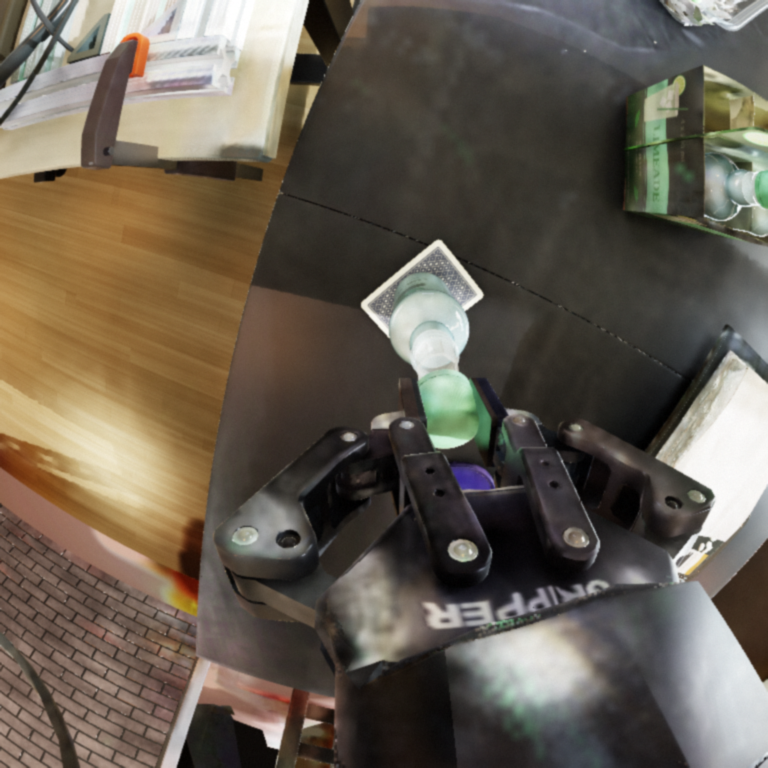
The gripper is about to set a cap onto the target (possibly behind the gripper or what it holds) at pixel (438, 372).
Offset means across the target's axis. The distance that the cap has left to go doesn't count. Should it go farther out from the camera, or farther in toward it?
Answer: Farther in toward the camera, 1.9 mm.
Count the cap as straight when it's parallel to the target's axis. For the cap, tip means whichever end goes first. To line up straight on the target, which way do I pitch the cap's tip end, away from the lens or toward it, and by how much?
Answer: Away from the lens, 19°
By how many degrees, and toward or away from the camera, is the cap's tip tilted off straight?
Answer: 19 degrees, toward the camera.
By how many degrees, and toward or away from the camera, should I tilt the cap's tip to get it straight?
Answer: 19 degrees, away from the camera.
